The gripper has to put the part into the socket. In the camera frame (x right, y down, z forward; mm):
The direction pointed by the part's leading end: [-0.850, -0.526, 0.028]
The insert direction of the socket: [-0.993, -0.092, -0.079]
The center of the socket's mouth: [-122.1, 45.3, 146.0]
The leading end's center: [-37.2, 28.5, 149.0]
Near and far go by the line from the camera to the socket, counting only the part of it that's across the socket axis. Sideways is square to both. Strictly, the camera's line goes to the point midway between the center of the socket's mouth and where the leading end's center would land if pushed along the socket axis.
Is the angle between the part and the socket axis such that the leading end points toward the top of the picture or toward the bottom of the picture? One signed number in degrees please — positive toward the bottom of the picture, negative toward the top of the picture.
-27

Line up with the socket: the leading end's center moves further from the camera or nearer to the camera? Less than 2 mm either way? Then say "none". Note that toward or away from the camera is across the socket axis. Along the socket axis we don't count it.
Further

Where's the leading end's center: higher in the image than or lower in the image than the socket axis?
Higher
